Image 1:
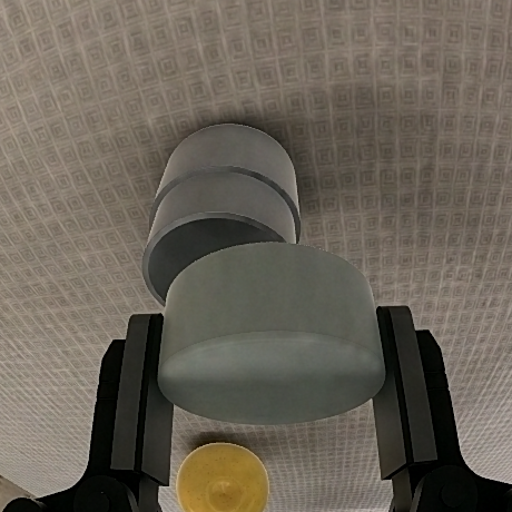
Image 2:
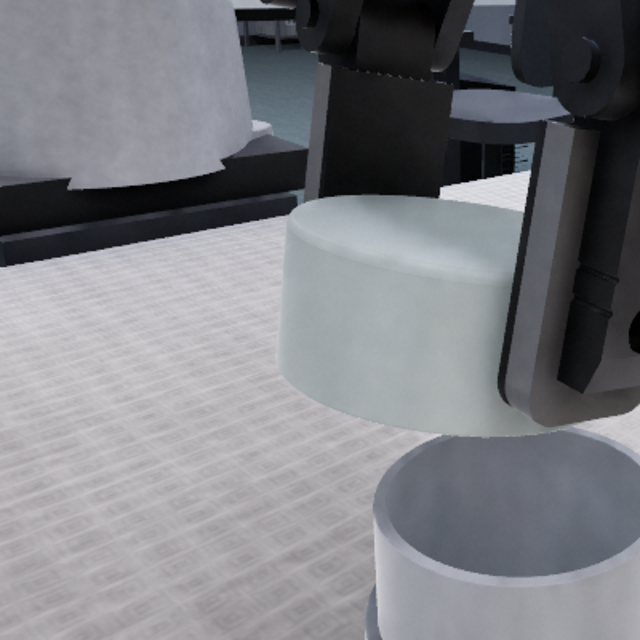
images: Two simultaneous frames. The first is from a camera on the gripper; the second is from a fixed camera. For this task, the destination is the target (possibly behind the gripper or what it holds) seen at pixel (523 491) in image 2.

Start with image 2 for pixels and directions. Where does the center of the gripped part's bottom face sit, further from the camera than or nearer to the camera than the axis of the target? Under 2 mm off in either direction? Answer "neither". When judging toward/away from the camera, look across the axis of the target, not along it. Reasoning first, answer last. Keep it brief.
Image 2: leading end at [450, 368], target at [523, 491]
Image 1: leading end at [269, 310], target at [219, 276]
Let g be the gap along the axis, d the offset away from image 2's camera, and s the offset to the right in image 2
s ≈ -11.2 mm
In image 2 it looks 18.8 mm out along the axis: 0.84 g + 0.54 d + 0.02 s = 18.8
In image 1 it looks 13.3 mm across the axis (right is positive): 0.91 d - 0.42 s = 13.3
Solving: g = 16.6 mm, d = 9.4 mm
=> Further
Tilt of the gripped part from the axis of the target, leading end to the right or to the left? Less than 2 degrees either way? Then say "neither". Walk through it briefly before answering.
Leading end at [450, 368]
20 mm back along its center line: [467, 244]
If it were straight, that would be at [449, 246]
The difference has a component of 16.8 px to the right
At about 6.77 px/mm, that's 16.8 / 6.77 = 2.5 mm
Its rear end leans asin(2.5 / 20) = 7° that way, so its leading end points to the left
=> Left
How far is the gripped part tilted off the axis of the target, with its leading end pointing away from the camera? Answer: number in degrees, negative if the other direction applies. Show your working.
Leading end at [450, 368]
20 mm back along its center line: [467, 244]
If it were straight, that would be at [449, 246]
The difference has a component of 4.0 px further from the camera
At about 2.05 px/mm, that's 4.0 / 2.05 = 2.0 mm
Its rear end leans asin(2.0 / 20) = 6° that way, so its leading end points nearer to the camera
=> -6
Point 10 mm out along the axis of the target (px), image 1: [216, 302]
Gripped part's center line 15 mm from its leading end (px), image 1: [271, 364]
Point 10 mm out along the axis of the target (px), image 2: [524, 434]
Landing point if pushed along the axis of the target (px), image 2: [451, 460]
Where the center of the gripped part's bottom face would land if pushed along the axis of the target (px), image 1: [269, 265]
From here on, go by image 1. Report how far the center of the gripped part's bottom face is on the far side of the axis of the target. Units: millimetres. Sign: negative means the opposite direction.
-5.1
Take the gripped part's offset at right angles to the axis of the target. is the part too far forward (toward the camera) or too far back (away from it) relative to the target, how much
too far forward, 5.1 mm
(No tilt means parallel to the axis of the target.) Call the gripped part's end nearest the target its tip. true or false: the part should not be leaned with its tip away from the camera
false
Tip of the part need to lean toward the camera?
No
